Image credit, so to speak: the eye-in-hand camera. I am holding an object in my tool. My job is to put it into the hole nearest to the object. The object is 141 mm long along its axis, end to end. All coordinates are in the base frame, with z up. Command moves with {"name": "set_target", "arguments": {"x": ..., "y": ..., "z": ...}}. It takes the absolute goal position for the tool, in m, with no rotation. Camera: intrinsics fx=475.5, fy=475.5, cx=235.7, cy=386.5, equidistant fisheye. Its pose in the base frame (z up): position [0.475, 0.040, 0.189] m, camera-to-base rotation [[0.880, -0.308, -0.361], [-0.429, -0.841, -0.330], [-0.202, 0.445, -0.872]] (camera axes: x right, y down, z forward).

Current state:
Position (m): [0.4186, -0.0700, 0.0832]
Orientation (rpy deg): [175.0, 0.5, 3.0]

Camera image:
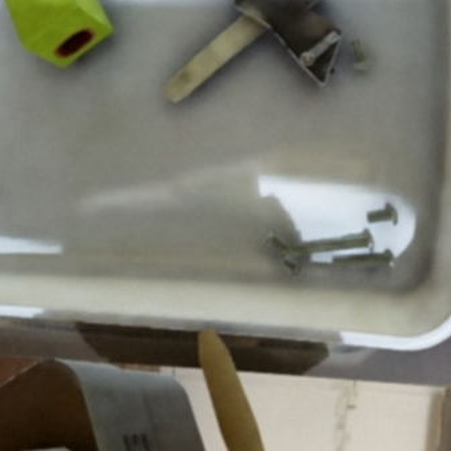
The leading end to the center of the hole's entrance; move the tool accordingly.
{"name": "set_target", "arguments": {"x": 0.4144, "y": 0.0521, "z": 0.0591}}
